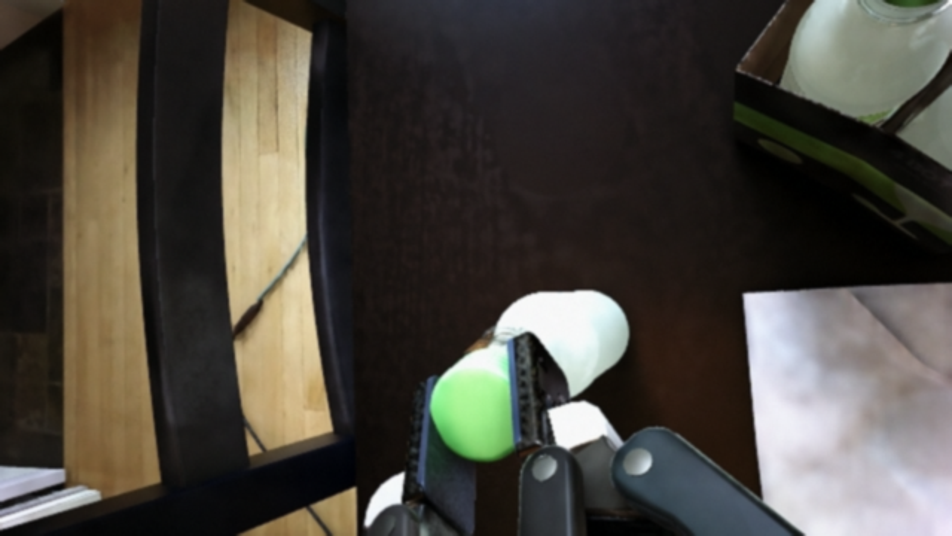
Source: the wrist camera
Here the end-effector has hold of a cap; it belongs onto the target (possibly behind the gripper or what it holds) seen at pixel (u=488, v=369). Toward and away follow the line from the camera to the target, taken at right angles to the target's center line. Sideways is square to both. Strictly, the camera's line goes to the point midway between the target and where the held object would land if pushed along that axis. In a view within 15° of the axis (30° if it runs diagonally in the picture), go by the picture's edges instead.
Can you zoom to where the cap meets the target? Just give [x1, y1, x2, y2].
[370, 276, 630, 536]
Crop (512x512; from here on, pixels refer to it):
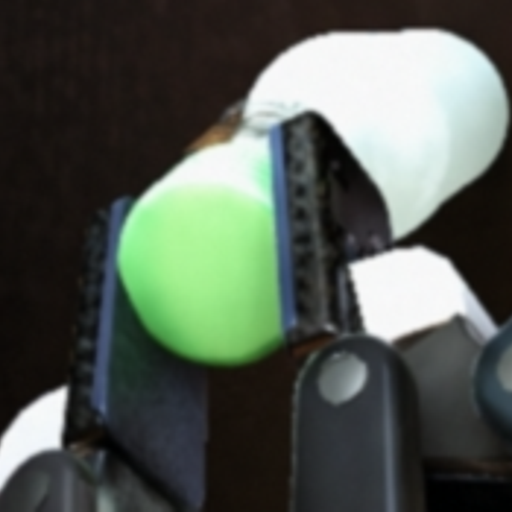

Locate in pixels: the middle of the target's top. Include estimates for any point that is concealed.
[231, 184]

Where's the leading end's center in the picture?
[245, 229]

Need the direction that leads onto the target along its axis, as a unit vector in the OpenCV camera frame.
[0.40, 0.02, 0.92]

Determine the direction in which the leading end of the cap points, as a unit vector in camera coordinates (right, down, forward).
[0.29, -0.09, 0.95]

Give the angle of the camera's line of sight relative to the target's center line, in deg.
24 degrees

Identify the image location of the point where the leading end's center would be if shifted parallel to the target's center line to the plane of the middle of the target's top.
[311, 196]

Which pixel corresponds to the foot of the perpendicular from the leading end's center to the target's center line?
[153, 213]

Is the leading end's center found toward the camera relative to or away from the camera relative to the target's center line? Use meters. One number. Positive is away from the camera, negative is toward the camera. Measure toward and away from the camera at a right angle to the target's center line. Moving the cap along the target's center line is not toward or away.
-0.0123

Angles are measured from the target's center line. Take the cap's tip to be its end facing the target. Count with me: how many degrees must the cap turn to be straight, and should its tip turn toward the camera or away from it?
3 degrees, toward the camera.

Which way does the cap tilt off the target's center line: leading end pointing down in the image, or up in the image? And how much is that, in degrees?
up, 9 degrees

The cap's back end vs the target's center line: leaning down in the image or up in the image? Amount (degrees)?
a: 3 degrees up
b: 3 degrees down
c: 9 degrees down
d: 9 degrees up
c
